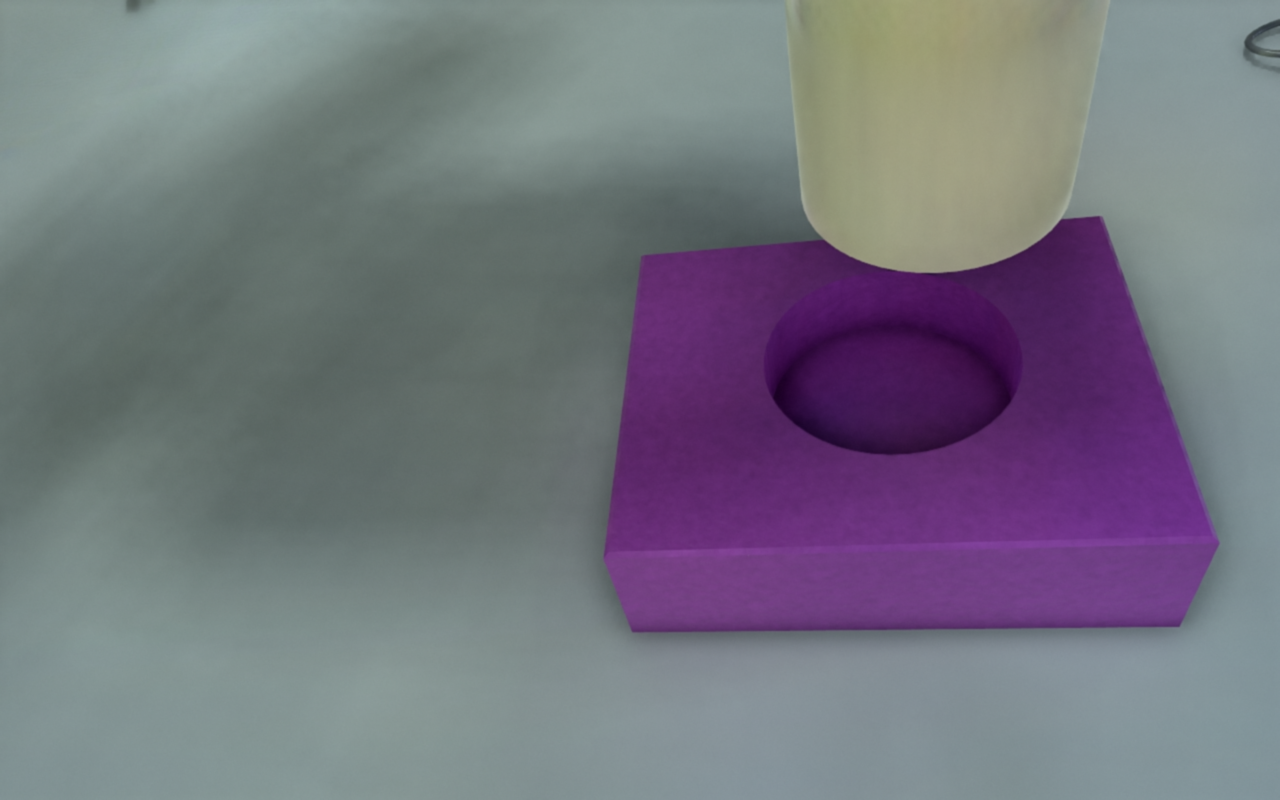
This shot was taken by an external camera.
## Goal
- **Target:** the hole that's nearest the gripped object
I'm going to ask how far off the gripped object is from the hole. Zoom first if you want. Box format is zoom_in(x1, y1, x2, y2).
zoom_in(540, 0, 1280, 740)
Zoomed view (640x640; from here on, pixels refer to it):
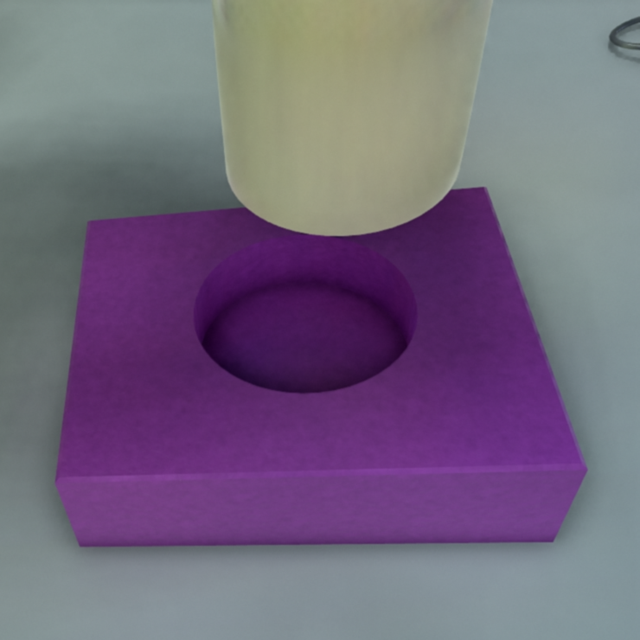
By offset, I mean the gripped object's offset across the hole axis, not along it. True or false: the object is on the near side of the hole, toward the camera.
False
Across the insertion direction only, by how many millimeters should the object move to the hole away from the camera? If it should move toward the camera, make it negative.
-3 mm
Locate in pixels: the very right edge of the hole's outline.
(417,309)
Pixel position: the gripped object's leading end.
(338,174)
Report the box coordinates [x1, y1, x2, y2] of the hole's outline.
[193, 234, 417, 393]
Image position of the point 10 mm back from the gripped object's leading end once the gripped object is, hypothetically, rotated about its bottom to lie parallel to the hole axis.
(341,113)
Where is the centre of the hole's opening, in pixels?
(301,307)
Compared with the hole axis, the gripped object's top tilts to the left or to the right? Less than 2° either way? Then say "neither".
neither
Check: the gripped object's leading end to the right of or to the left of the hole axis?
Right
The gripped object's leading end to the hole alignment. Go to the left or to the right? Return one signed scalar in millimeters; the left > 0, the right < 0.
+5
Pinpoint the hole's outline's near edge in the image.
(297,393)
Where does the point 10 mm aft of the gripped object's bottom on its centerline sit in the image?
(341,113)
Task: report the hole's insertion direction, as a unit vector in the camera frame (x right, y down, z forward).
[0.18, 0.65, 0.74]
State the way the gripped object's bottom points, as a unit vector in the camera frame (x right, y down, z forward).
[0.18, 0.65, 0.74]
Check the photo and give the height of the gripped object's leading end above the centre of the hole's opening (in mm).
24
